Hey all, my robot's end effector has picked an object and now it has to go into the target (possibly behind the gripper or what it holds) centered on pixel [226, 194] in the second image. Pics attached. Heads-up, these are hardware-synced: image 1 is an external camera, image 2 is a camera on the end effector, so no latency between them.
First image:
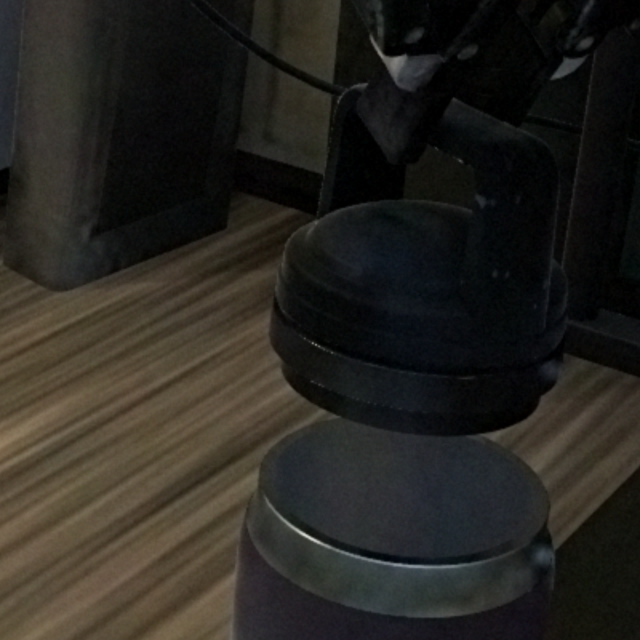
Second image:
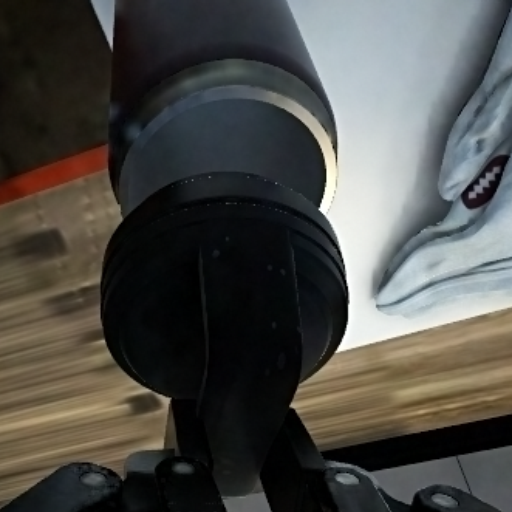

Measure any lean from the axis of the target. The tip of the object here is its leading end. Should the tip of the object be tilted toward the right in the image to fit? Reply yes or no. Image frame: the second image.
no
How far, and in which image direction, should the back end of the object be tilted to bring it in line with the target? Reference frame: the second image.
2° to the right
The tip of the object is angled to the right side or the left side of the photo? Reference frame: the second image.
It is angled to the right side.
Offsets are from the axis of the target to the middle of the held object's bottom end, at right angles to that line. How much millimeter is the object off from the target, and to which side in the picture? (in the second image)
6 mm to the left
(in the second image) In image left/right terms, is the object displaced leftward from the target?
Yes
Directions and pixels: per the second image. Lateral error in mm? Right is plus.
-6 mm
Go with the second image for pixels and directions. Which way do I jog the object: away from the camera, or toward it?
toward
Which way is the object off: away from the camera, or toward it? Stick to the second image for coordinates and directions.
away
